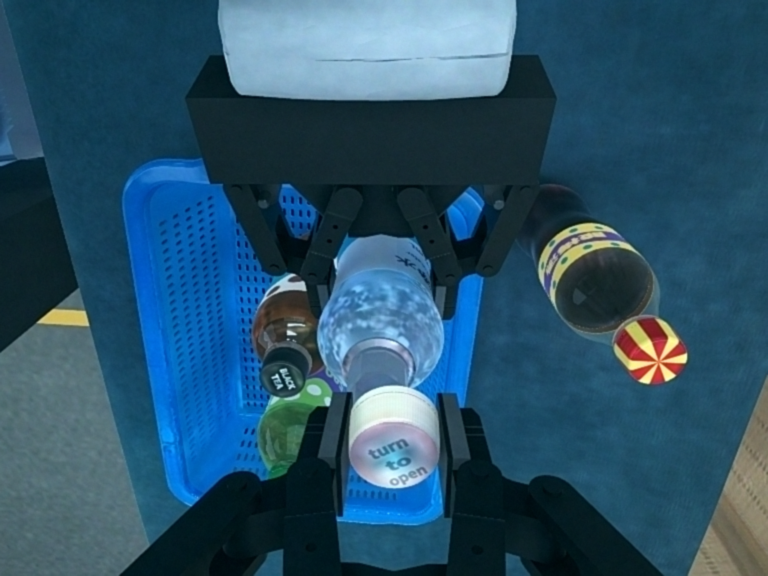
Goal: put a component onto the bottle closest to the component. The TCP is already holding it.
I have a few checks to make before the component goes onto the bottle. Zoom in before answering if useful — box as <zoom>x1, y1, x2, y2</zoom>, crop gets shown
<zoom>310, 290, 510, 490</zoom>
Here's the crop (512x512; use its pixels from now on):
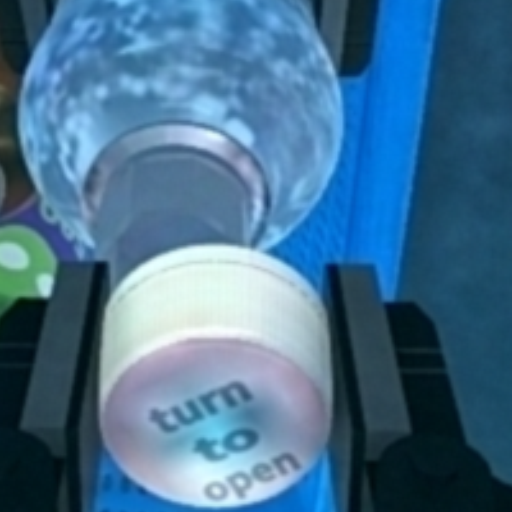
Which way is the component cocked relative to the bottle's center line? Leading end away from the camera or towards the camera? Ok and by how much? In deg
0°
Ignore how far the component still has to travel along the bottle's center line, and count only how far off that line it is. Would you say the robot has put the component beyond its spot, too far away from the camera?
No
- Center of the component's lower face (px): x=215, y=337
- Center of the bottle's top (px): x=172, y=270
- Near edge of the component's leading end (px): x=218, y=243
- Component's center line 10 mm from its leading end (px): x=215, y=388
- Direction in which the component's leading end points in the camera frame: [0.02, -0.44, 0.90]
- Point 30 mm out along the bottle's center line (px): x=166, y=406
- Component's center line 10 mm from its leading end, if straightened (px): x=215, y=389
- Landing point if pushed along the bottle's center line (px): x=215, y=212
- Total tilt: 0°
